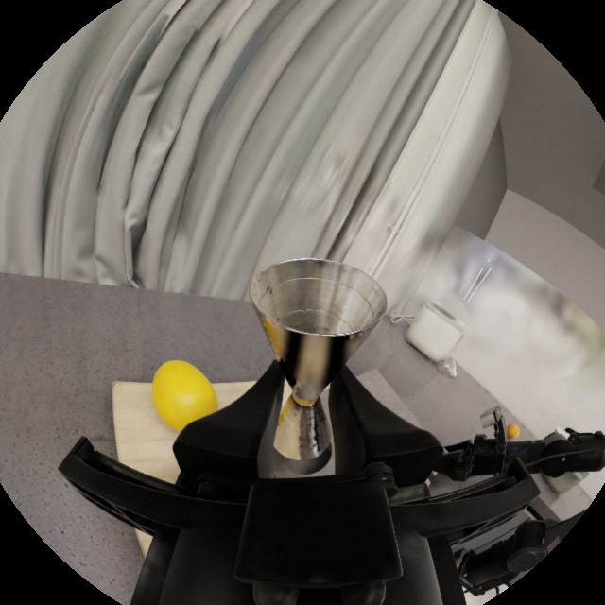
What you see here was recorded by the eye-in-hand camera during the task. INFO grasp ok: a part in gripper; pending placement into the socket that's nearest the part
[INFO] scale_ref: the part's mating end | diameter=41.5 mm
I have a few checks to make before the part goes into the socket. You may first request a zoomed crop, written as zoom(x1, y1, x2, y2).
zoom(100, 260, 410, 570)
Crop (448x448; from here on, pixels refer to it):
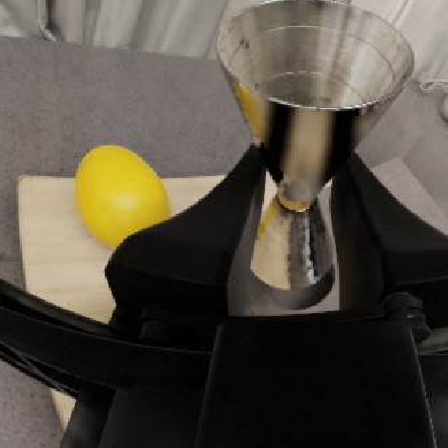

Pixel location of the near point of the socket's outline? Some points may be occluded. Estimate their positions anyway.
x=310, y=307

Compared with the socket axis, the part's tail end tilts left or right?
Right

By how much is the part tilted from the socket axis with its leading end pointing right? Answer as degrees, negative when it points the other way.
-11

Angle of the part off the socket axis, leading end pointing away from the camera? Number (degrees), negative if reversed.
5

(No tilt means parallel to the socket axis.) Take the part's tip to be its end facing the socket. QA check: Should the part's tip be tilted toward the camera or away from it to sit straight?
The tip should be tilted 5° toward the camera.

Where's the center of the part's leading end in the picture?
x=289, y=248

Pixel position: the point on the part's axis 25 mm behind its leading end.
x=292, y=225

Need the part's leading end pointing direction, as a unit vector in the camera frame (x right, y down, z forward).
[-0.06, 0.81, 0.58]

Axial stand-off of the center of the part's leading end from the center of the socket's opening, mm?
39 mm

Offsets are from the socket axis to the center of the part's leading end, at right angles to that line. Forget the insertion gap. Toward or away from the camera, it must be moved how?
Away from the camera

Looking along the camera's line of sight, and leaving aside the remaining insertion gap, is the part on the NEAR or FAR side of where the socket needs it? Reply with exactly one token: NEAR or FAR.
NEAR

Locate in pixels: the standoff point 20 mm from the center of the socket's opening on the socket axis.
x=291, y=262

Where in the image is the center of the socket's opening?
x=296, y=275

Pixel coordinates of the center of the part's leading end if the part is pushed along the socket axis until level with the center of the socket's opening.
x=300, y=276
